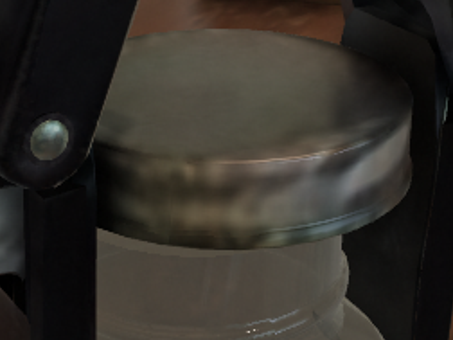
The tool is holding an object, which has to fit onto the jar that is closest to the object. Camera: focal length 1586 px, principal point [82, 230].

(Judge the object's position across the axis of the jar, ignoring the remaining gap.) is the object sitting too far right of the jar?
yes
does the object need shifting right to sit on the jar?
no
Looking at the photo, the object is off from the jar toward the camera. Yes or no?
Yes
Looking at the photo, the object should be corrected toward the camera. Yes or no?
No
